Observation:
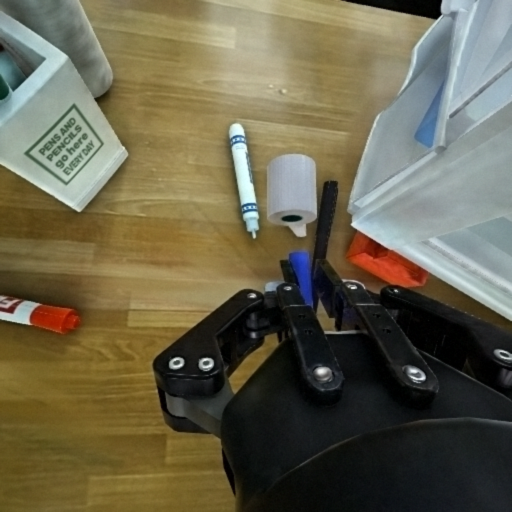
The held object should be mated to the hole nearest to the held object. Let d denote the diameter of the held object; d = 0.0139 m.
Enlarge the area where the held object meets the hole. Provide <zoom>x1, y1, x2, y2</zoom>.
<zoom>230, 160, 360, 290</zoom>
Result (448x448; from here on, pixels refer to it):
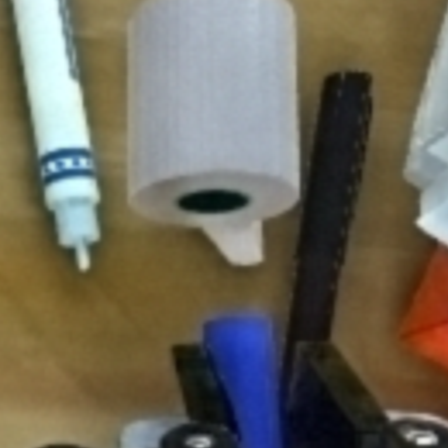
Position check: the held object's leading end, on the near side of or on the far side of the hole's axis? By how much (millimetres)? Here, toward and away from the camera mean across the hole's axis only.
Hard to tell from this view: probably between 13.0 mm to the near side and 3.0 mm to the near side. A closer look or another angle would help.
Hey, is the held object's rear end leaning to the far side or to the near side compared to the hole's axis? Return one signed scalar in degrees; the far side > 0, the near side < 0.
-1
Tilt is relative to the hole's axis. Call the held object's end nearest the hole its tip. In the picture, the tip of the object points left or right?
left
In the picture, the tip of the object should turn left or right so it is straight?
right
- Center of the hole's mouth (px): (212, 202)
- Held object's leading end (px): (235, 322)
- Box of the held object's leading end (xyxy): [201, 314, 270, 329]
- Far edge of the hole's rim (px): (213, 212)
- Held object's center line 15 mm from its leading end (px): (241, 396)
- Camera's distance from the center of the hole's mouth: 19.0 cm
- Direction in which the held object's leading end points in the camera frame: [-0.04, -0.98, 0.20]
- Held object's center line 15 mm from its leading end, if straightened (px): (237, 397)
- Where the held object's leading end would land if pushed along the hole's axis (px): (233, 191)
